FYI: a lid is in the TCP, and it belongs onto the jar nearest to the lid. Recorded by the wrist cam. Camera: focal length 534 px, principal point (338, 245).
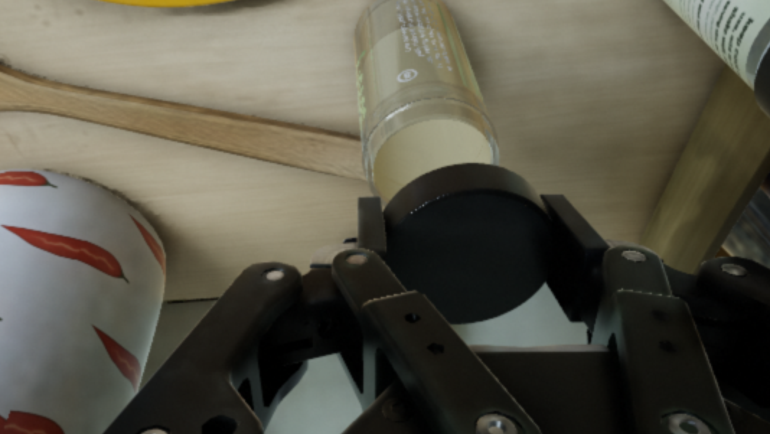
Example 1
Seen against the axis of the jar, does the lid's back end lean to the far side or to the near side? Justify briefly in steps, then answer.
If it were straight, the lid would be seen about 48° from end-on
It's seen about 39° from end-on
Its back end leans 48 - 39 = 9° to the near side, so its leading end points to the far side
Answer: Near side
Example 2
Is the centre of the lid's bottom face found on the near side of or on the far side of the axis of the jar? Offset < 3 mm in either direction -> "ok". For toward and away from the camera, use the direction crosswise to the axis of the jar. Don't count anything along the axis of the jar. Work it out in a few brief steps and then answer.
Leading end at (459, 236), jar at (432, 170)
Gap along the axis ≈ 32.9 mm
Pushed straight on, it lands at (442, 167)
Its miss has a component of 0.9 px to the near side
Scale that way ≈ 2.24 px/mm
Offset = 0.9 / 2.24 = 0.4 mm
Answer: ok
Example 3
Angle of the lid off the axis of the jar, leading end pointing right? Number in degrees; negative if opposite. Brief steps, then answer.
Leading end at (459, 236)
10 mm back along its center line: (465, 257)
If it were straight, that would be at (465, 261)
The difference has a component of 1.1 px right
At about 3.58 px/mm, that's 1.1 / 3.58 = 0.3 mm
Its back end leans asin(0.3 / 10) = 2° that way, so its leading end points left
Answer: -2
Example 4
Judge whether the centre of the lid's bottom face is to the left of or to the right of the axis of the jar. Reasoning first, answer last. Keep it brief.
Leading end at (459, 236), jar at (432, 170)
Gap along the axis ≈ 32.9 mm
Pushed straight on, it lands at (442, 167)
Its miss has a component of 10.9 px right
Scale that way ≈ 2.98 px/mm
Offset = 10.9 / 2.98 = 3.7 mm
Answer: Right
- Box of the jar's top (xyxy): [367, 114, 500, 218]
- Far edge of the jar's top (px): (443, 216)
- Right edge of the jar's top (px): (499, 153)
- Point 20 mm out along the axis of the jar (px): (440, 210)
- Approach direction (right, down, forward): [-0.02, -0.73, 0.68]
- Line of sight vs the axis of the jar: 40°
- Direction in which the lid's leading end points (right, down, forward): [0.00, -0.62, 0.79]
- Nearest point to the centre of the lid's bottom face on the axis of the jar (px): (447, 239)
